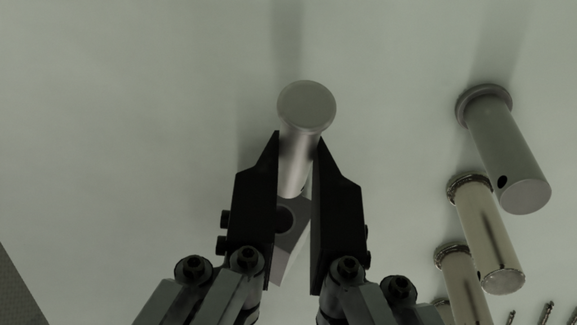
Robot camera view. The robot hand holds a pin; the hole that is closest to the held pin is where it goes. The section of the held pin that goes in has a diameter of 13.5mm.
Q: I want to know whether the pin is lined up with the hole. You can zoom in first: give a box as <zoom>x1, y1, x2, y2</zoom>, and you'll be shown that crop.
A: <zoom>160, 70, 360, 270</zoom>
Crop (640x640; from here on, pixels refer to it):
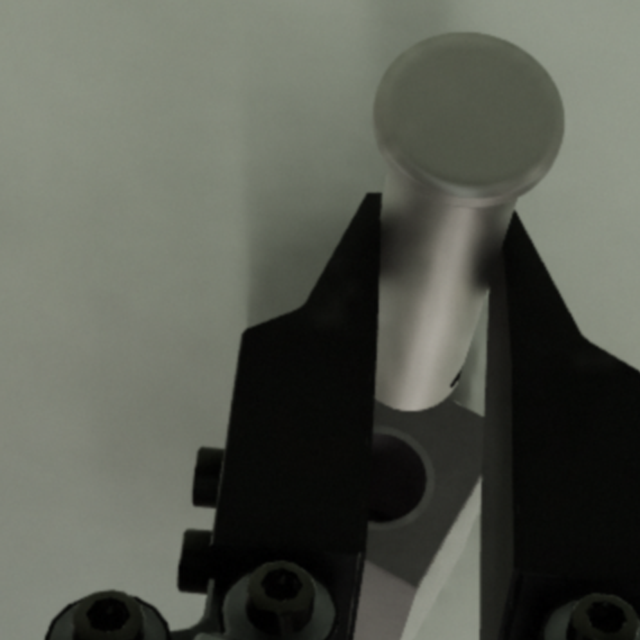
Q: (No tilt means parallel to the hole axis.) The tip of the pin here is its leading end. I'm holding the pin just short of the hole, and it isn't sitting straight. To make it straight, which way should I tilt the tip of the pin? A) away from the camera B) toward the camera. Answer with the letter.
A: B
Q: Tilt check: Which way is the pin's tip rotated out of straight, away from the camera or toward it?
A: The tip is rotated 6° away from the camera.
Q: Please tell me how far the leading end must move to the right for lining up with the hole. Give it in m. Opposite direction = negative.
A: -0.0004
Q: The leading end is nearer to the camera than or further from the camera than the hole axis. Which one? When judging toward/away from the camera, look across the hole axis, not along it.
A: Further
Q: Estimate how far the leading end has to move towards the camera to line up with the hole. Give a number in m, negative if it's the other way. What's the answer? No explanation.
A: 0.0006
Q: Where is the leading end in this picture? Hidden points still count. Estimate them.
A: (408,362)
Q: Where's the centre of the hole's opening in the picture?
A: (378,477)
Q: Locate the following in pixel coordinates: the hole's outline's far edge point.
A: (388,434)
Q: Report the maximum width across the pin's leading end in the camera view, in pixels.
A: 105 px
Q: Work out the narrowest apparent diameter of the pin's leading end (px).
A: 97 px
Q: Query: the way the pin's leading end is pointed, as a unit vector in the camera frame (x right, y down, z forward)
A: [-0.09, 0.41, 0.91]
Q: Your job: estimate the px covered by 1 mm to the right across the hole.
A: 6.8
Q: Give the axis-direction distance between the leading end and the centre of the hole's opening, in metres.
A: 0.0352 m
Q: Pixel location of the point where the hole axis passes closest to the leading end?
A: (404,366)
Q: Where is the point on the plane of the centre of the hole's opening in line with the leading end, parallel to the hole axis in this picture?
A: (382,473)
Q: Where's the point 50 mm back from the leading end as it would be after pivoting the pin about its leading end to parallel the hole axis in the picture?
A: (462,137)
